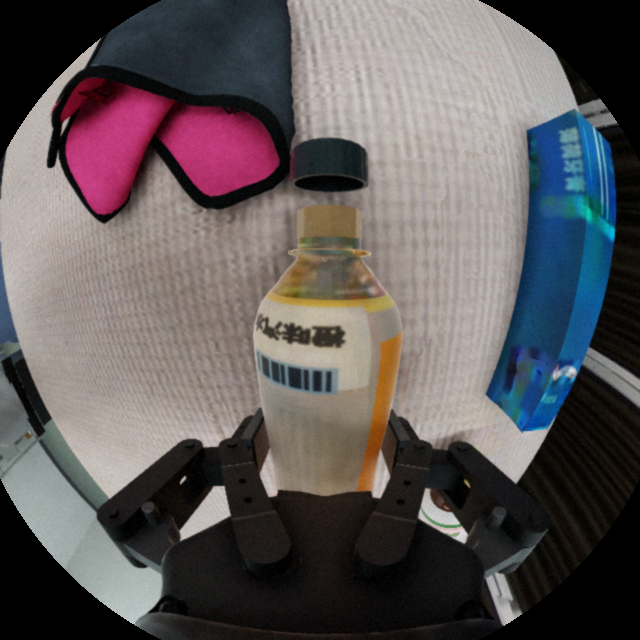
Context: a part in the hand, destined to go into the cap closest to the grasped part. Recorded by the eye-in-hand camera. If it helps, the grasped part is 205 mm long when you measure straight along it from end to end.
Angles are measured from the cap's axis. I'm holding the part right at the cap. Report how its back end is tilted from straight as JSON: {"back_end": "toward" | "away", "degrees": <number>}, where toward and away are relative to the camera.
{"back_end": "toward", "degrees": 2}
